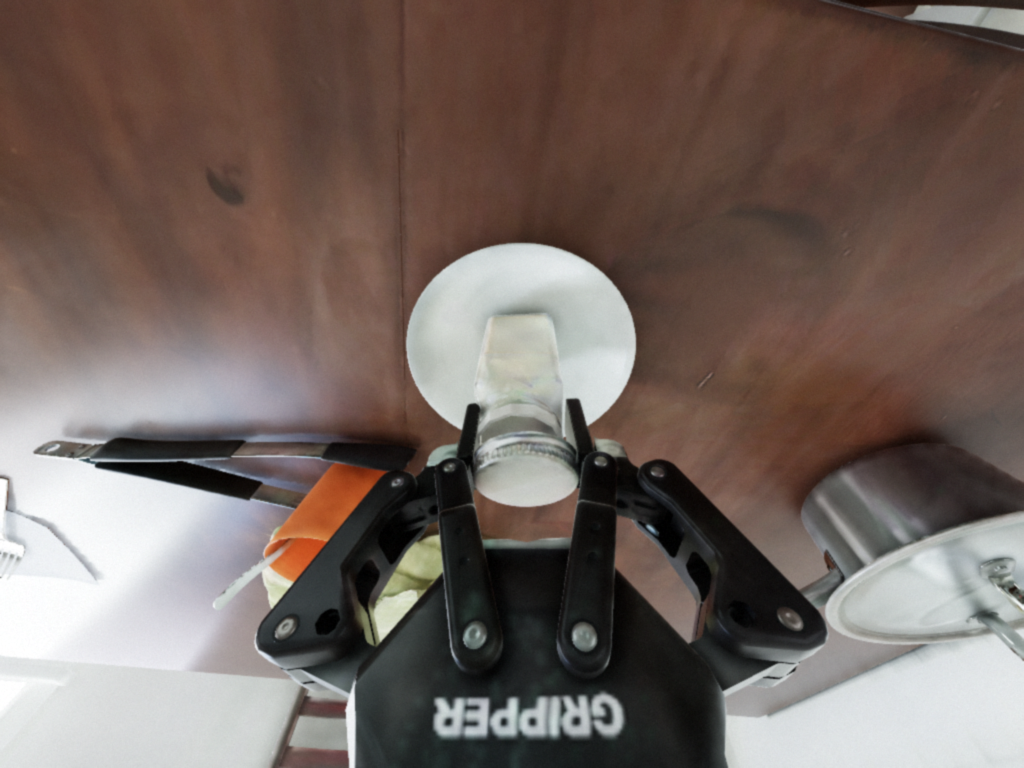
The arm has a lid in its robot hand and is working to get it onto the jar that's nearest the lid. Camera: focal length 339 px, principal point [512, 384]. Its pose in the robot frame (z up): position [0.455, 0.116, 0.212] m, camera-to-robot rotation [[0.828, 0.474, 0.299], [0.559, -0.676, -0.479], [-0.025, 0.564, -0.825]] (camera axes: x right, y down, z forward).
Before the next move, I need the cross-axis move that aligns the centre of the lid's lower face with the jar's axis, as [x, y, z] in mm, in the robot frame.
[-3.1, -0.3, 0.0]
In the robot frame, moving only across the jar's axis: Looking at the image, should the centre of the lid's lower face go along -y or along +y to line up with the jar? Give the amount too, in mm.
-y, 0.3 mm
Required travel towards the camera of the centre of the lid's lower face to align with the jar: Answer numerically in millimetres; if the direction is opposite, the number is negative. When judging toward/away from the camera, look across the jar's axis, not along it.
1.6
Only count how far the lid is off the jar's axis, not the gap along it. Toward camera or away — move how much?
1.6 mm toward the camera.
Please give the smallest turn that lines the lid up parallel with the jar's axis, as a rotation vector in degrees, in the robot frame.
[-9, -6, 0]
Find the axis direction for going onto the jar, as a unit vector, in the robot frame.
[0.00, 0.00, -1.00]
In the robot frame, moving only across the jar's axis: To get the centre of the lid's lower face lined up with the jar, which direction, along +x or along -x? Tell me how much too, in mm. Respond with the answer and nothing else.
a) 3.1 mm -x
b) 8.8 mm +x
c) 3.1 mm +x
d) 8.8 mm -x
a
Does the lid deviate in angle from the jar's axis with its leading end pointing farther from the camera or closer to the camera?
Closer
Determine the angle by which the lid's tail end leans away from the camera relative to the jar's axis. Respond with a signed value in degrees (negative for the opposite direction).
11
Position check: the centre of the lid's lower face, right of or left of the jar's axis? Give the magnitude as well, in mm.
Right, 2.7 mm
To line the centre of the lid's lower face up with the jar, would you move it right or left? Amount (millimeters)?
Left, 2.7 mm
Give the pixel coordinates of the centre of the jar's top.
[519, 446]
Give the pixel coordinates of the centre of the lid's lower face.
[525, 462]
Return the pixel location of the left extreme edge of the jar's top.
[475, 446]
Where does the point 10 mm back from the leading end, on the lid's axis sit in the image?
[525, 483]
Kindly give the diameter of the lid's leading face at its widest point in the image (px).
105 px
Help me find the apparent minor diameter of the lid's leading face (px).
58 px
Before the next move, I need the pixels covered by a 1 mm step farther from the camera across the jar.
1.6
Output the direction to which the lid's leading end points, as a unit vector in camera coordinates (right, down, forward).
[0.02, -0.71, 0.71]
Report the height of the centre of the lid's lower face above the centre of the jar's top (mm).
7.3 mm
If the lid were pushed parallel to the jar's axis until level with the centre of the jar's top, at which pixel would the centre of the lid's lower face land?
[525, 449]
